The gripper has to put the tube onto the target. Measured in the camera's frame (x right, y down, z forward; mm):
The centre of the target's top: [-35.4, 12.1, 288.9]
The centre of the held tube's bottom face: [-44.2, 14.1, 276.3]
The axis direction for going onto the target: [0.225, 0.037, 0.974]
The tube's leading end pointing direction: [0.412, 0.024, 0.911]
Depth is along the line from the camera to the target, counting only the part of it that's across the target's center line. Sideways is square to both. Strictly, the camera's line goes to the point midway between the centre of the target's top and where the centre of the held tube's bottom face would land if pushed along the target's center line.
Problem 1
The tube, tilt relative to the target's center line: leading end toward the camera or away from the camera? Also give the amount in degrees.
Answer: Toward, 11.3°
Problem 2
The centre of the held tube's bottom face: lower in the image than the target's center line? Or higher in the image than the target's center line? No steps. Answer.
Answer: Lower
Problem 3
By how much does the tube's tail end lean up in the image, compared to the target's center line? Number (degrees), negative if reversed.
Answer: -0.4
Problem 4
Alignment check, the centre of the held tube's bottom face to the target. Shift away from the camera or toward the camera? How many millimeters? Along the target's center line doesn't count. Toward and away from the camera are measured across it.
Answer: Toward, 5.8 mm
